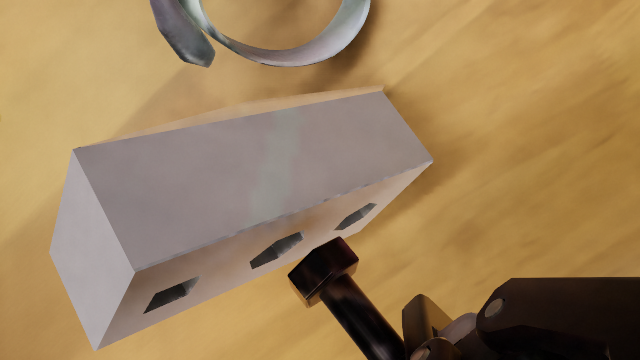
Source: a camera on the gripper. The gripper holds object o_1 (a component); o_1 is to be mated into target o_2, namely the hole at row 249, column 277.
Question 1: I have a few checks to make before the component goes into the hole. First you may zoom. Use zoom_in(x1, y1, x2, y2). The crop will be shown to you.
zoom_in(180, 70, 470, 360)
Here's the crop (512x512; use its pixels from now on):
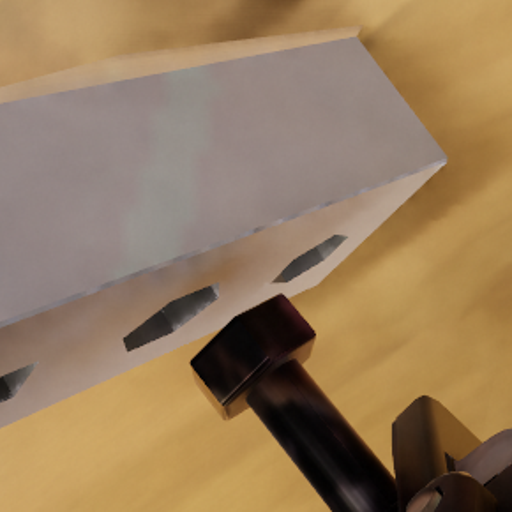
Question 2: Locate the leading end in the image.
(233, 333)
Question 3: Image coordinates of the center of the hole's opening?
(172, 317)
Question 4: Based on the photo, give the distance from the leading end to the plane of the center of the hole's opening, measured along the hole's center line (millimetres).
10.6 mm
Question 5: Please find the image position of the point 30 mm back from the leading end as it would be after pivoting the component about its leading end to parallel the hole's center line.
(330, 487)
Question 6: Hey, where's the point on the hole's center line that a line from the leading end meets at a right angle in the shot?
(202, 365)
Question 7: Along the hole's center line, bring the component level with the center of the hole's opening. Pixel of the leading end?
(202, 282)
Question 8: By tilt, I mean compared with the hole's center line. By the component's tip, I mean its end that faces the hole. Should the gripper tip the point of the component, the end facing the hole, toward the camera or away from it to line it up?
Toward the camera
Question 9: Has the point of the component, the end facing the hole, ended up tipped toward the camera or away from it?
Away from it
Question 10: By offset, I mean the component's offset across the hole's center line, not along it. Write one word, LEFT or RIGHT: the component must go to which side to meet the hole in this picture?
LEFT
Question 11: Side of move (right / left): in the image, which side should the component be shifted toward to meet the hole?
Left
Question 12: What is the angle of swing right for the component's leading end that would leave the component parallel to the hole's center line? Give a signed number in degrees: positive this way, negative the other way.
6
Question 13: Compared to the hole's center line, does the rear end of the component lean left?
No
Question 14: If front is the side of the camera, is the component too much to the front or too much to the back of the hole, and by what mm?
Too much to the front, 11.2 mm.
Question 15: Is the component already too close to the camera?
Yes
